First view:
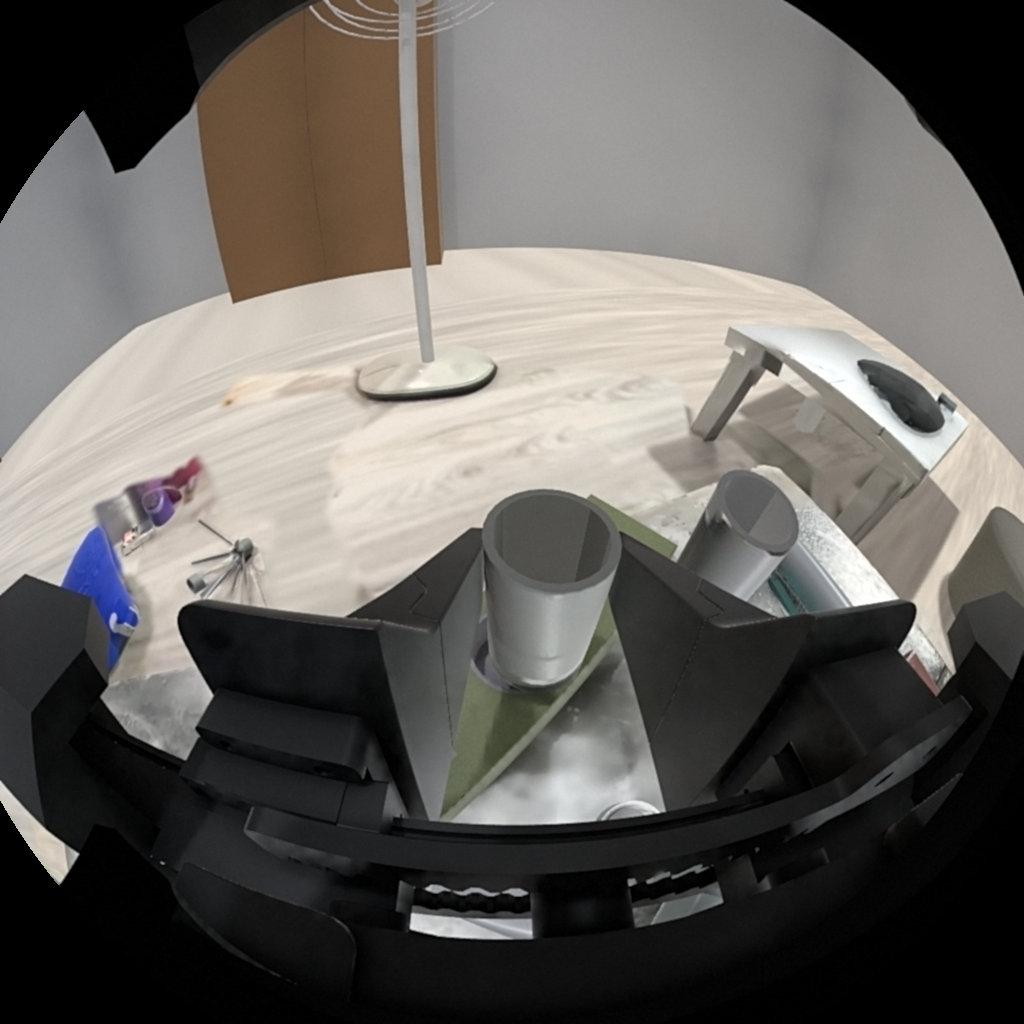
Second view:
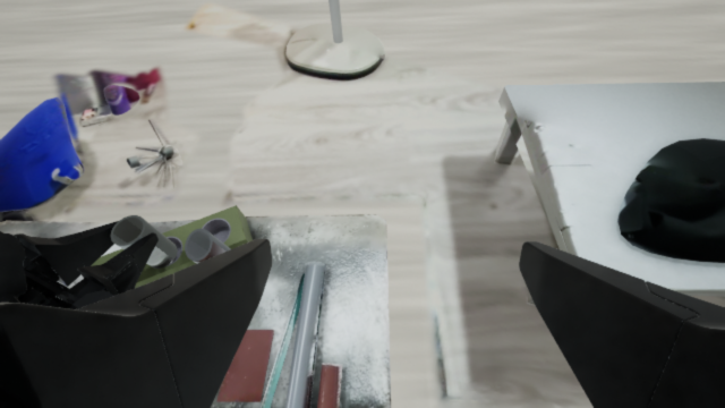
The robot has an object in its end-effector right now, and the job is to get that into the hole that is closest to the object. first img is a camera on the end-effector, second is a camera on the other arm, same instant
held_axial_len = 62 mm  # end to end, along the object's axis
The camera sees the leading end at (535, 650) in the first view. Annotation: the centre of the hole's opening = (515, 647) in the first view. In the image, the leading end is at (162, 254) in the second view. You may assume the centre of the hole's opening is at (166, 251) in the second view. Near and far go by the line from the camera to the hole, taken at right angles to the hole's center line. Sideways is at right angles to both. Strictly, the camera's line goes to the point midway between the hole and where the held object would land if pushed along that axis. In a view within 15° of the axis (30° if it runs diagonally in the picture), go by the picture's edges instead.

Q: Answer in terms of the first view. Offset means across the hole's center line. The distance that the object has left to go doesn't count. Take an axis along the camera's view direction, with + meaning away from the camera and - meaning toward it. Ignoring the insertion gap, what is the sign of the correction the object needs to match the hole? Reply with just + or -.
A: +
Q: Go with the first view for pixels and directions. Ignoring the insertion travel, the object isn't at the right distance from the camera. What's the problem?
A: It's too close to the camera.
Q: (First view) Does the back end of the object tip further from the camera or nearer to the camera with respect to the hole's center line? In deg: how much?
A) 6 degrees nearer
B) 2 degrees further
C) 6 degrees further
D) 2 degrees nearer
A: B
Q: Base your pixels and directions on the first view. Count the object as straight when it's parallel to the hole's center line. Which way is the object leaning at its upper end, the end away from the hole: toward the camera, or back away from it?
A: Back away from it
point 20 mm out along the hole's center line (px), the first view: (516, 624)
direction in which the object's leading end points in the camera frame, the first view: [-0.02, 0.71, 0.70]
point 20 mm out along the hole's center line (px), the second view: (156, 244)
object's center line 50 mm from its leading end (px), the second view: (135, 235)
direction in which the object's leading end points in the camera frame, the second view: [0.01, 0.53, 0.85]
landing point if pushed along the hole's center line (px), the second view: (167, 257)
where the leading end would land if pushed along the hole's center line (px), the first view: (534, 661)
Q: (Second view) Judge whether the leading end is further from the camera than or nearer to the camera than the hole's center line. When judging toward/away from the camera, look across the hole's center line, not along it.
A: nearer
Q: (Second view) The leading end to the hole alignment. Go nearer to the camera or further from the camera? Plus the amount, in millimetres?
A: further, 7.5 mm
